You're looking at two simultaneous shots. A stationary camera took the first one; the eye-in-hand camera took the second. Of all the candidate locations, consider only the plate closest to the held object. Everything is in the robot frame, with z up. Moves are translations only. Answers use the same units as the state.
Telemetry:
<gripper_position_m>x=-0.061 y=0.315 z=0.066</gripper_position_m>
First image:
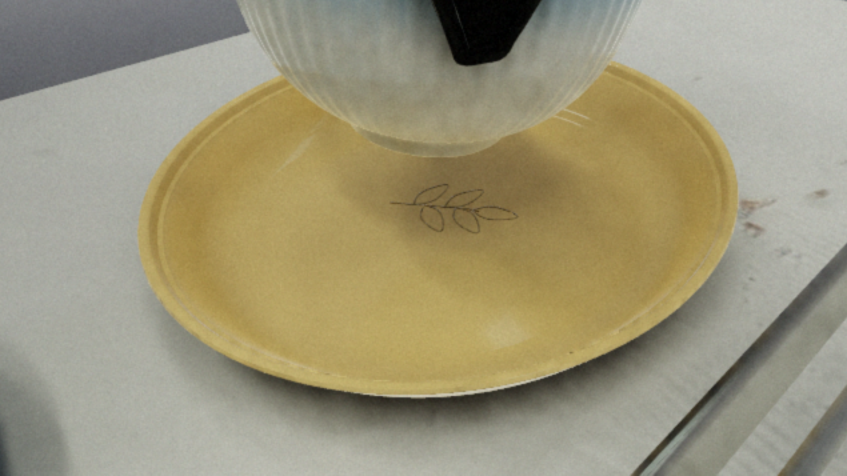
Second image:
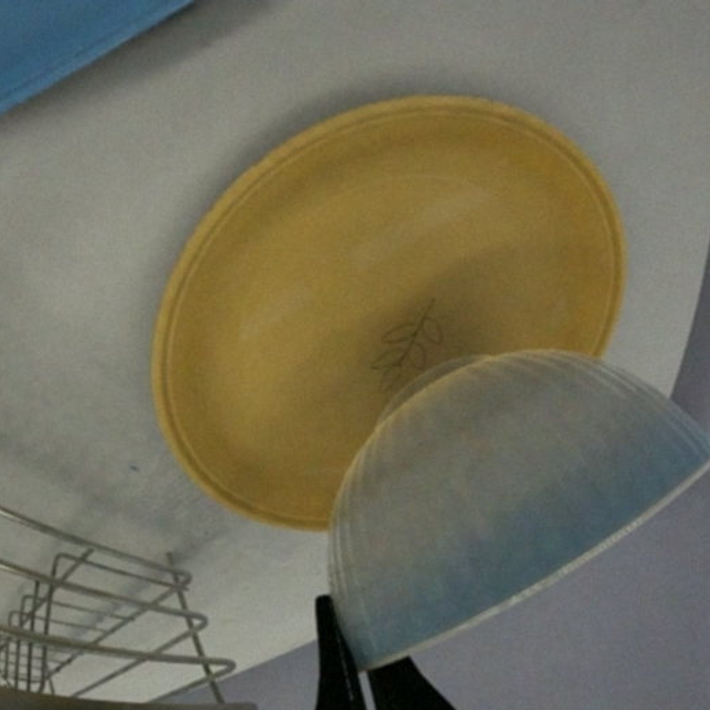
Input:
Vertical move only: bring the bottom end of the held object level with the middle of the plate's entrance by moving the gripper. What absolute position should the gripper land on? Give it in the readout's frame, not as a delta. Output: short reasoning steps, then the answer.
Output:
Now at x=-0.061 y=0.315 z=0.066
Move by x=0.000 y=0.000 z=-0.018
x: -0.061 + 0.000 = -0.061
y: 0.315 + 0.000 = 0.315
z: 0.066 - 0.018 = 0.048
=> x=-0.061 y=0.315 z=0.048
